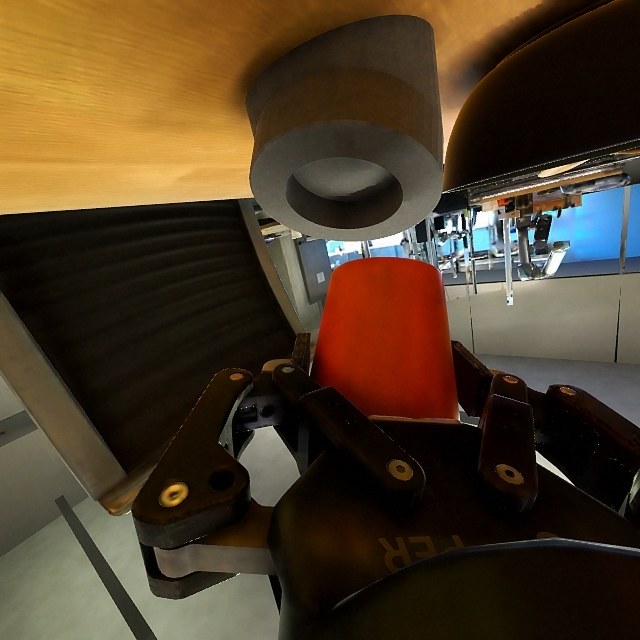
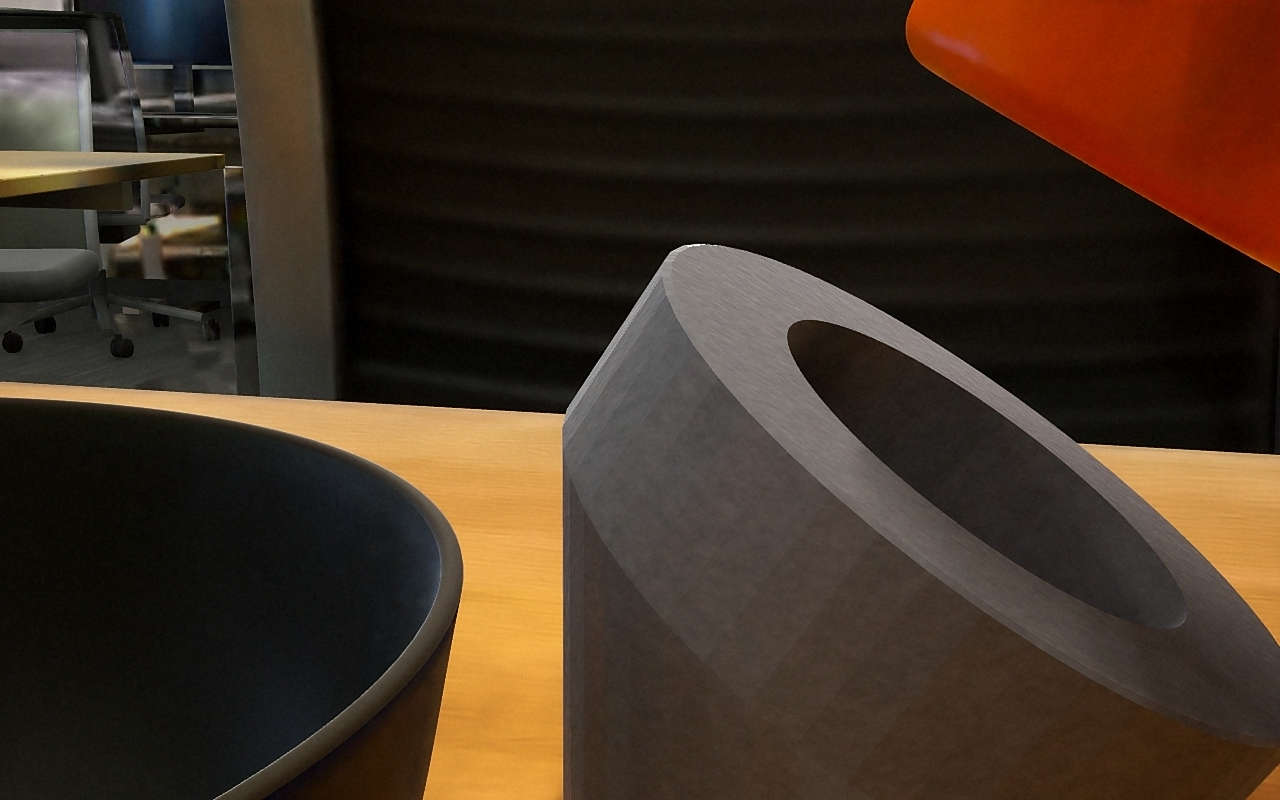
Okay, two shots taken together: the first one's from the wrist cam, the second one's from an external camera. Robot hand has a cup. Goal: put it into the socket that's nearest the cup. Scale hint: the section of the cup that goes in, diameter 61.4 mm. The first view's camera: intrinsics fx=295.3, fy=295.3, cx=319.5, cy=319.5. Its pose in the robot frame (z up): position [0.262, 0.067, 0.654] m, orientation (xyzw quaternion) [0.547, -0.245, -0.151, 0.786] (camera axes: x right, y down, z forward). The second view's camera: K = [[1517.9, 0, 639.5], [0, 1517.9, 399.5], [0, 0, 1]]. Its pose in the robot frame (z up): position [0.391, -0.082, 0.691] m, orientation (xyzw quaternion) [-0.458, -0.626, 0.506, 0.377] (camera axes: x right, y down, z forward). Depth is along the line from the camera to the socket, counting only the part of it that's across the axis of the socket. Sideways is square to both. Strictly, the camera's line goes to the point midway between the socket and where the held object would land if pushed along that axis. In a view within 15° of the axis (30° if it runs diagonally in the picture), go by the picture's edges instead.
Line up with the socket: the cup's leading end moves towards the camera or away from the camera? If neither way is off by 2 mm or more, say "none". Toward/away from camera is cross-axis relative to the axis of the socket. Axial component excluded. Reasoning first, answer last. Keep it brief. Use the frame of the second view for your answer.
The second view: leading end at (1102, 169), socket at (985, 463)
The first view: leading end at (385, 272), socket at (343, 200)
Let g be the gap along the axis, d the offset away from the second view's camera, and s the offset to the right in the second view
s ≈ -10.7 mm
In the second view it looks 35.2 mm out along the axis: 0.97 g + 0.23 d + 0.01 s = 35.2
In the first view it looks 25.5 mm across the axis (right is positive): -0.88 d - 0.48 s = 25.5
Solving: g = 41.9 mm, d = -23.1 mm
So: Away

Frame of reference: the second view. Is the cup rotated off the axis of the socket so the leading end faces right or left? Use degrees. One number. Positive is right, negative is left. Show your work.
Leading end at (1102, 169)
20 mm back along its center line: (1203, 13)
If it were straight, that would be at (1215, 19)
The difference has a component of 13.7 px left
At about 9.06 px/mm, that's 13.7 / 9.06 = 1.5 mm
Its tail end leans asin(1.5 / 20) = 4° that way, so its leading end points right
So: 4

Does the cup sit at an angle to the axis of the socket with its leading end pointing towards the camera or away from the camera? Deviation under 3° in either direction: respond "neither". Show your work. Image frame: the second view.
If it were straight, the cup would be seen about 87° from end-on
It's seen about 89° from end-on
Its tail end leans 89 - 87 = 2° away from the camera, so its leading end points towards the camera
So: neither
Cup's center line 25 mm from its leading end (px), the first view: (382, 318)
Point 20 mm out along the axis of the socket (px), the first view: (340, 232)
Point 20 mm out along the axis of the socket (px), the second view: (1076, 347)
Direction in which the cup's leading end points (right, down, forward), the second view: [-0.48, 0.83, 0.29]
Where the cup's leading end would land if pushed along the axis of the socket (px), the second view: (892, 448)
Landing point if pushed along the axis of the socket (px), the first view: (388, 201)

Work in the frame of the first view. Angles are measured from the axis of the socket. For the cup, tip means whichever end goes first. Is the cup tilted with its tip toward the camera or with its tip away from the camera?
It's tilted 5° with its tip toward the camera.
